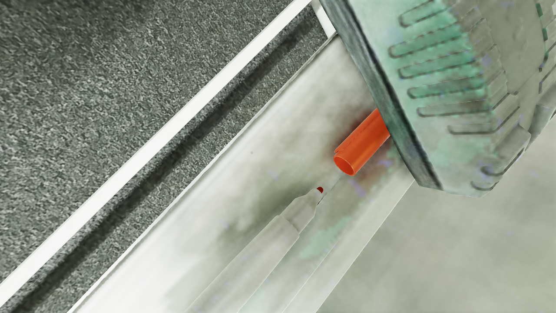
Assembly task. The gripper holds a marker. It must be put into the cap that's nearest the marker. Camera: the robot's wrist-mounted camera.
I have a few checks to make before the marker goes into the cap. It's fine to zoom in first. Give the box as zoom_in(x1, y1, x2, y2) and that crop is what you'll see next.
zoom_in(270, 140, 370, 240)
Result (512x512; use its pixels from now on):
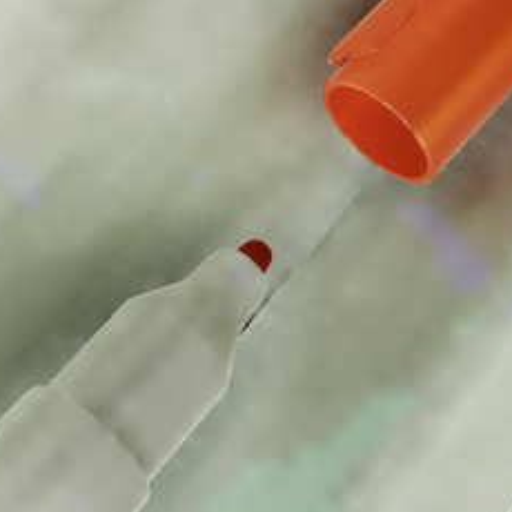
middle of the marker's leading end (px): (264, 246)
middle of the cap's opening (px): (377, 132)
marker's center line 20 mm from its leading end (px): (150, 373)
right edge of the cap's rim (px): (424, 175)
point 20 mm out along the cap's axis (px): (259, 255)
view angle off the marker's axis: 62 degrees
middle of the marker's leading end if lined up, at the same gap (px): (266, 247)
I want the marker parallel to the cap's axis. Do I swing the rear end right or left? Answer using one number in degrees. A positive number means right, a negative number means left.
-2
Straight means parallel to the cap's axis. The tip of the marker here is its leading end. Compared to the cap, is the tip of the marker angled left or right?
Left.
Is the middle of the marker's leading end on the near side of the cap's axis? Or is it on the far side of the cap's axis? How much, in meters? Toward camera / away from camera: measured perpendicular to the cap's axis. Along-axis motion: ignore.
0.000 m
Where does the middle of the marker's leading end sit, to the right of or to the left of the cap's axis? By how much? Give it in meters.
0.000 m
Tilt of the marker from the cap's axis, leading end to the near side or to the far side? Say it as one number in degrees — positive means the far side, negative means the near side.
11
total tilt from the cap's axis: 11 degrees
